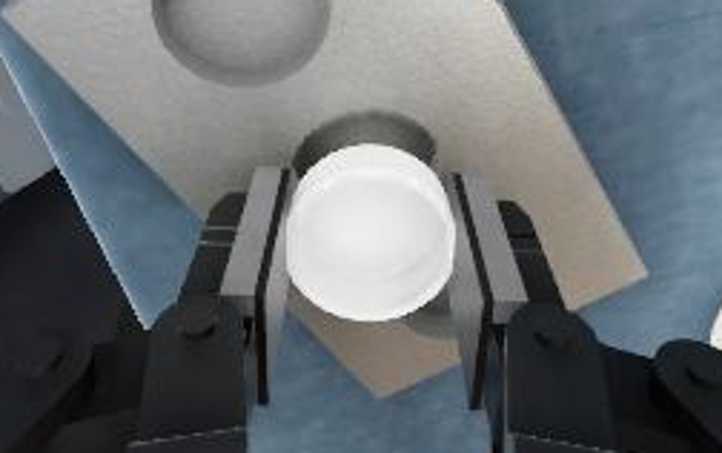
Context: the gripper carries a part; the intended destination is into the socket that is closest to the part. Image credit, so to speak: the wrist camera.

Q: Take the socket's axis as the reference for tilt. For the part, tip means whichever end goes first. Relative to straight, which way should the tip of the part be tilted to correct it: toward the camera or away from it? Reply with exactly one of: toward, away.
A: toward
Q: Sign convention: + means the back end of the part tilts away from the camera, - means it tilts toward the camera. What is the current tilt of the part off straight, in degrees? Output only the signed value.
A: -11
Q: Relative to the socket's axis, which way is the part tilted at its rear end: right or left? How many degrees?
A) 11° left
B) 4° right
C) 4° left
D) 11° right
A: C
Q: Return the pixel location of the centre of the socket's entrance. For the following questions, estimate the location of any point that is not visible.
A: x=366, y=173
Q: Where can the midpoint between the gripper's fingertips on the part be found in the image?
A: x=370, y=228
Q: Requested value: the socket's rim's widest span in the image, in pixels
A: 151 px
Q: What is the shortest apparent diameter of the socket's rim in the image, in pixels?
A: 119 px
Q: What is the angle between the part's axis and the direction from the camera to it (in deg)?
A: 31°
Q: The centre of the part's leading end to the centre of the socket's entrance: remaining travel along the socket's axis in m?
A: 0.012 m
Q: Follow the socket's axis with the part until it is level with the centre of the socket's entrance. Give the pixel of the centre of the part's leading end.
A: x=364, y=173
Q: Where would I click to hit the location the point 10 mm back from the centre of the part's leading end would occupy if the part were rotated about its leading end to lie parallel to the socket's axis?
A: x=374, y=246
